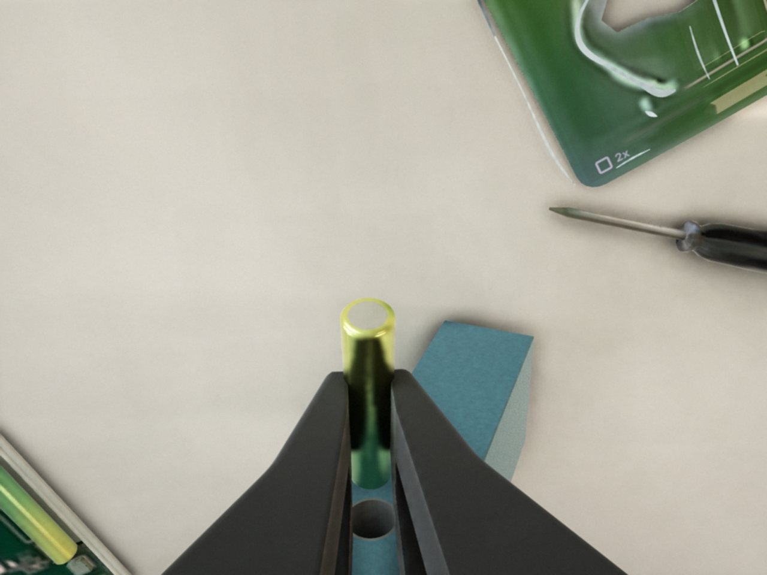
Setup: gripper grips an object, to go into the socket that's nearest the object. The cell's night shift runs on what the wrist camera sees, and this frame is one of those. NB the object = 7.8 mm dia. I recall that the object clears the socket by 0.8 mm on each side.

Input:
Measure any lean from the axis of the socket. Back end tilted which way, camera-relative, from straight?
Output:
Toward the camera.

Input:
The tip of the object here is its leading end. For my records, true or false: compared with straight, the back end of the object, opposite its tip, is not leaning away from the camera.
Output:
True
